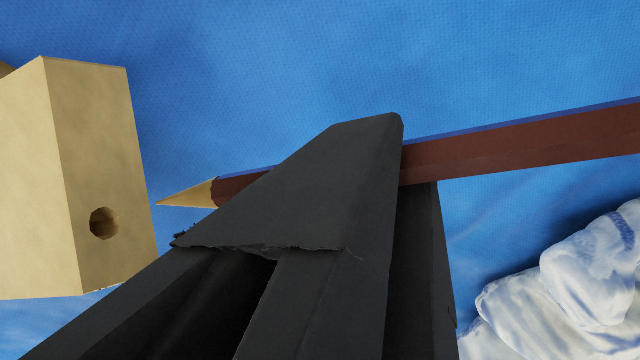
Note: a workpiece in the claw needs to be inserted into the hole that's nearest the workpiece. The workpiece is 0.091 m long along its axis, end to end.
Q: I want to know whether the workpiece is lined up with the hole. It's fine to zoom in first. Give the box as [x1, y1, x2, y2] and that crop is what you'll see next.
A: [20, 140, 240, 360]
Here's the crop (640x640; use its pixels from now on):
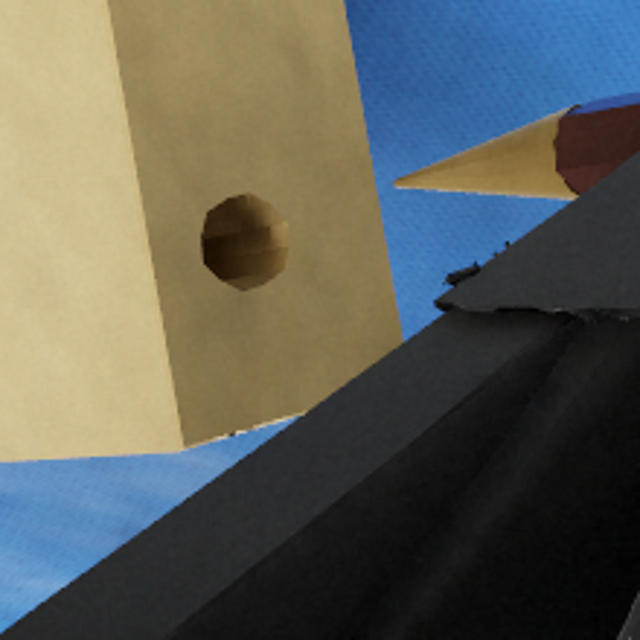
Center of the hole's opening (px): [246, 241]
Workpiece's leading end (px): [396, 183]
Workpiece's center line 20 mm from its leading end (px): [589, 151]
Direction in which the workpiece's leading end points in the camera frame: [-0.84, 0.13, 0.52]
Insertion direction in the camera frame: [-0.83, 0.16, 0.54]
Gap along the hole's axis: 18 mm
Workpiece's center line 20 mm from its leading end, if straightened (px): [583, 143]
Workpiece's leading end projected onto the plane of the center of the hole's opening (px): [258, 212]

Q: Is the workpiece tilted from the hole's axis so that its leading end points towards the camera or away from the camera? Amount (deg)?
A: Towards, 1°

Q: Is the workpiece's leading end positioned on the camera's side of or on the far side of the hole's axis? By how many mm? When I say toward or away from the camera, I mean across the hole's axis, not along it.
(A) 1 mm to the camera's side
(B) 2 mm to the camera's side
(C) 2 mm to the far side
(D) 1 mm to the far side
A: C

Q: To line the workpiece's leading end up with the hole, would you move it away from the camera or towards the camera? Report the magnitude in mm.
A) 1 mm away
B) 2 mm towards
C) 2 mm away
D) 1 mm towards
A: B

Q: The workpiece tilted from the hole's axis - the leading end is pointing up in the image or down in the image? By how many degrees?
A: Up, 2°

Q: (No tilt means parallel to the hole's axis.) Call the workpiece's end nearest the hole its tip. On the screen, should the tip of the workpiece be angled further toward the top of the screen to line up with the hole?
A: No
